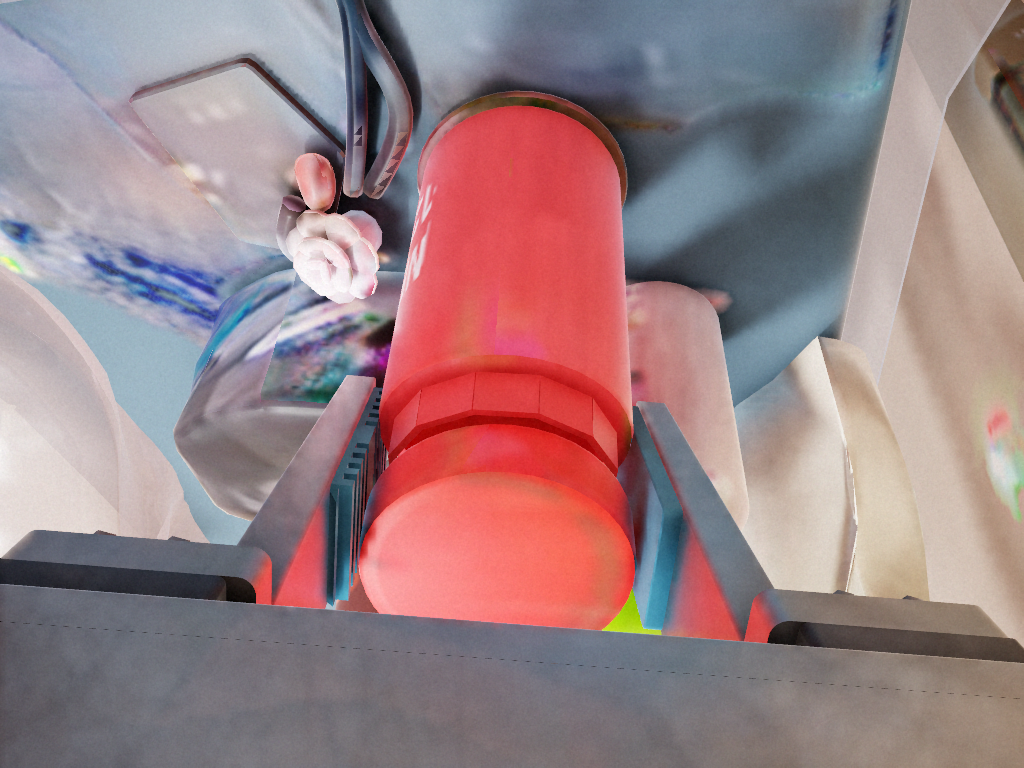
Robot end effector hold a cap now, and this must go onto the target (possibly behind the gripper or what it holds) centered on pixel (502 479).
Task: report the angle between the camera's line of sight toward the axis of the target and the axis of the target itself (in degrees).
56.9°
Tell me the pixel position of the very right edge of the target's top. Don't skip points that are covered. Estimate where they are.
[616, 487]
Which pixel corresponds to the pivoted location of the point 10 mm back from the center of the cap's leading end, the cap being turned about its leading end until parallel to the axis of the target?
[495, 577]
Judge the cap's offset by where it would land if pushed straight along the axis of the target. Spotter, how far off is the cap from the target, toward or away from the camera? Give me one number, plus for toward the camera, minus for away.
-5.0 mm
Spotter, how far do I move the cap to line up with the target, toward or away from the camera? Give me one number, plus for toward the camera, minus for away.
+5.0 mm
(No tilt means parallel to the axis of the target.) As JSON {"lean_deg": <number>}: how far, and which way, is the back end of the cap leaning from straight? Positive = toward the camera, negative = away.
{"lean_deg": 15.1}
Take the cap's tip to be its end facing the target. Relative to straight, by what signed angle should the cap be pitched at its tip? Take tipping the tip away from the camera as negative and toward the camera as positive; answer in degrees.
+15.1°
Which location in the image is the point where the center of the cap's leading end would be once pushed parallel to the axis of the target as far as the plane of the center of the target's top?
[501, 494]
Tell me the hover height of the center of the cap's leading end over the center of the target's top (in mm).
6.5 mm
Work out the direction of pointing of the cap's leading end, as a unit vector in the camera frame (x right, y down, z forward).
[0.02, -0.58, 0.82]
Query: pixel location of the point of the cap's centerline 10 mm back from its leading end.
[497, 568]
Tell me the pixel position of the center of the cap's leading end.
[499, 525]
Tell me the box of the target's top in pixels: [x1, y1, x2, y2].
[388, 410, 616, 536]
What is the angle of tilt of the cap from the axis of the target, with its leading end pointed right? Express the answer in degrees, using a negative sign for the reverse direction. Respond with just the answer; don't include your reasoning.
-1.0
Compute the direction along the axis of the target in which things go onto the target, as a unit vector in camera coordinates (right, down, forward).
[0.05, -0.77, 0.64]
